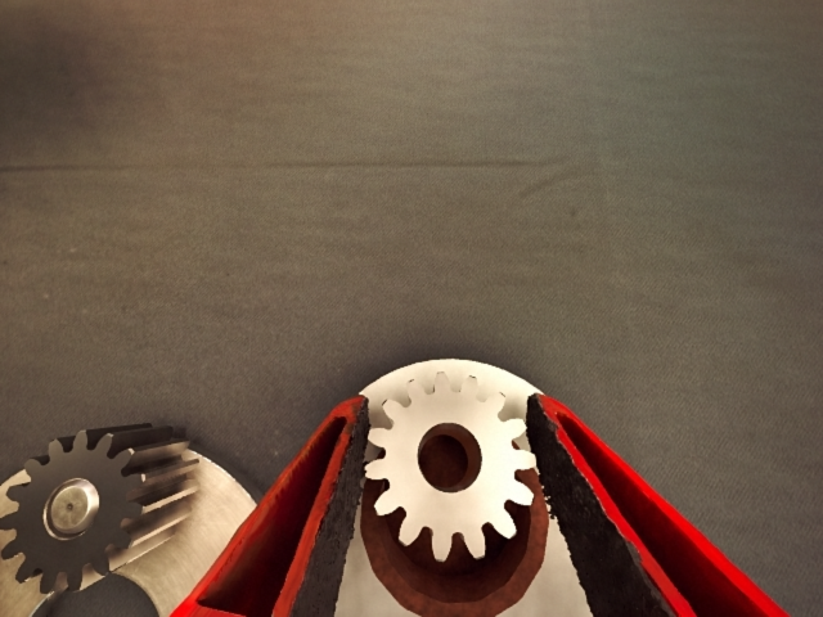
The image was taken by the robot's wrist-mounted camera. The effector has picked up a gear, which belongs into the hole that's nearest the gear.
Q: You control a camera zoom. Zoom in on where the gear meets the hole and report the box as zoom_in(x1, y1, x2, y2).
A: zoom_in(210, 177, 650, 617)
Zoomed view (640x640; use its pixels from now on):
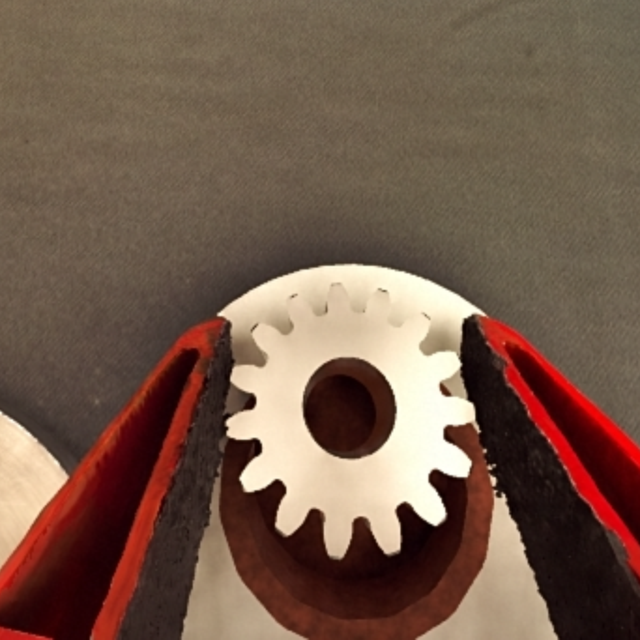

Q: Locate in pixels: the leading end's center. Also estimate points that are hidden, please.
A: [340, 412]

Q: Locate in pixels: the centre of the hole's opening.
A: [354, 489]

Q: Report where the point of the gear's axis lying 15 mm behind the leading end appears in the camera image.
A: [345, 408]

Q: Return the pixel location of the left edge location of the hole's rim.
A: [243, 488]

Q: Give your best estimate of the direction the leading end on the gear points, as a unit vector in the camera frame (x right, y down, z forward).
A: [0.03, 0.45, 0.89]

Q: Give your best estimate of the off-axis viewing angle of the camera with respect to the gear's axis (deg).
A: 4.1

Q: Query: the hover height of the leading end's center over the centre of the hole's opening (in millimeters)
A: 5

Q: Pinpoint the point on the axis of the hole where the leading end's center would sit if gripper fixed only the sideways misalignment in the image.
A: [357, 498]

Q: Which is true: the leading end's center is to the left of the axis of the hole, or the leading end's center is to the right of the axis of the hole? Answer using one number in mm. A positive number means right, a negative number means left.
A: -3

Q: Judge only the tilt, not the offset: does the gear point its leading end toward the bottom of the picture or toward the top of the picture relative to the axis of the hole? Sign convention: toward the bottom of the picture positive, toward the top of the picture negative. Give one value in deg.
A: 12.6

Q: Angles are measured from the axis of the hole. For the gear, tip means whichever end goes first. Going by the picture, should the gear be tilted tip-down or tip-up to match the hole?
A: tip-up

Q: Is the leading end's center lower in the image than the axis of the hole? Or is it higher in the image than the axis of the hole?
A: higher

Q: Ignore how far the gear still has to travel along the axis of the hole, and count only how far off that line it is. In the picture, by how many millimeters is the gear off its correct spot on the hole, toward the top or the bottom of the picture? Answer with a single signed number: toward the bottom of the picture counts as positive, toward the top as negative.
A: -17 mm
